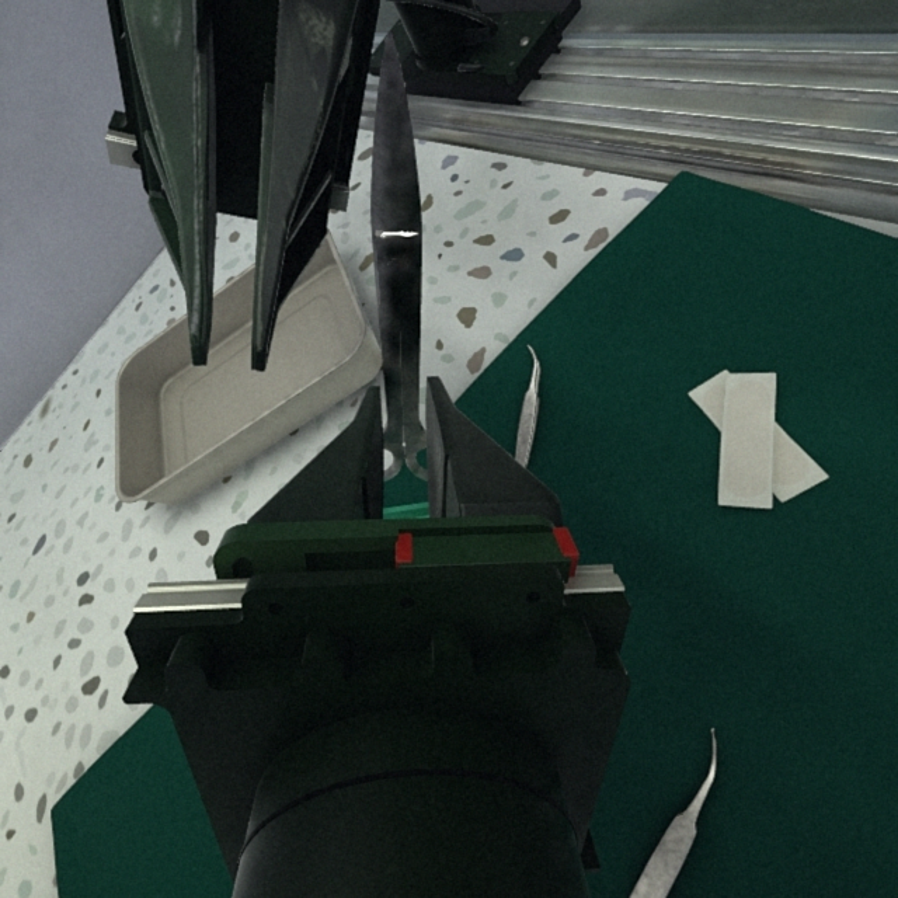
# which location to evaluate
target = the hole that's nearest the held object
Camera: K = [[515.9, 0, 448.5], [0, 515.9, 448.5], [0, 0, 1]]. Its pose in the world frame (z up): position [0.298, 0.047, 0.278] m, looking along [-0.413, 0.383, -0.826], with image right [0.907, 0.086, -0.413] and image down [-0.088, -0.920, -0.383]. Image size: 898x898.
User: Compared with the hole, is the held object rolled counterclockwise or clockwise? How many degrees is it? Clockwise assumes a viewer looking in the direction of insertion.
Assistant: clockwise, 8.3 degrees
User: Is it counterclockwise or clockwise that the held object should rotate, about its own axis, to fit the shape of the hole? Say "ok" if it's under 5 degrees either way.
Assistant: counterclockwise
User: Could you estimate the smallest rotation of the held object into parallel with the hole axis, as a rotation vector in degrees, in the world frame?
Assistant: [-5, -1, 3]
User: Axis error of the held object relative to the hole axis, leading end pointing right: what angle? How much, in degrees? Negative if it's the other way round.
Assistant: -0.4
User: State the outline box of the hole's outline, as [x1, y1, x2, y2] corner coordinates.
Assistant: [330, 502, 462, 530]
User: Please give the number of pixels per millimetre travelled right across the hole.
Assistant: 2.4
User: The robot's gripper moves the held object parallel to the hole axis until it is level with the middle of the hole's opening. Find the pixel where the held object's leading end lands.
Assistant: x=407, y=515
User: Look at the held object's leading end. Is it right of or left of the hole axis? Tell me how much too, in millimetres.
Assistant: right, 4 mm
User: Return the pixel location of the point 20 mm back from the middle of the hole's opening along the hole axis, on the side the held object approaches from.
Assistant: x=395, y=483
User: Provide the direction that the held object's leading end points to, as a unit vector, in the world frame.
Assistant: [-0.41, -0.32, -0.86]
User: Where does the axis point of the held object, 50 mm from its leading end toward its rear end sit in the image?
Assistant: x=401, y=386
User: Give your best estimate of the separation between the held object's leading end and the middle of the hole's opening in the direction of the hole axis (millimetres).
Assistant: 21 mm
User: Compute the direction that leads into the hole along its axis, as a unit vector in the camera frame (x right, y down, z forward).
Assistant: [-0.02, 0.73, 0.69]
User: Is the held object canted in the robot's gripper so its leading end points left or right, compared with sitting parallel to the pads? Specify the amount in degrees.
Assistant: right, 1.0 degrees
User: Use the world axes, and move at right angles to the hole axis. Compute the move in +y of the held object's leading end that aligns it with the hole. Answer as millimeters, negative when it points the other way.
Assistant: 0
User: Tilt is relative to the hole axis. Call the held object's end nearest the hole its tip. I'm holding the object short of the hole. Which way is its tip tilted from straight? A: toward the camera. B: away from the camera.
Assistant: B
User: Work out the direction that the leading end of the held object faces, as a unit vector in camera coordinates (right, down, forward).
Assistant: [-0.04, 0.66, 0.75]
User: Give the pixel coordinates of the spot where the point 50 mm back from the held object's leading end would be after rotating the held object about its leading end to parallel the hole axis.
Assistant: x=400, y=376
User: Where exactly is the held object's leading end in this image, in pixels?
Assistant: x=405, y=481
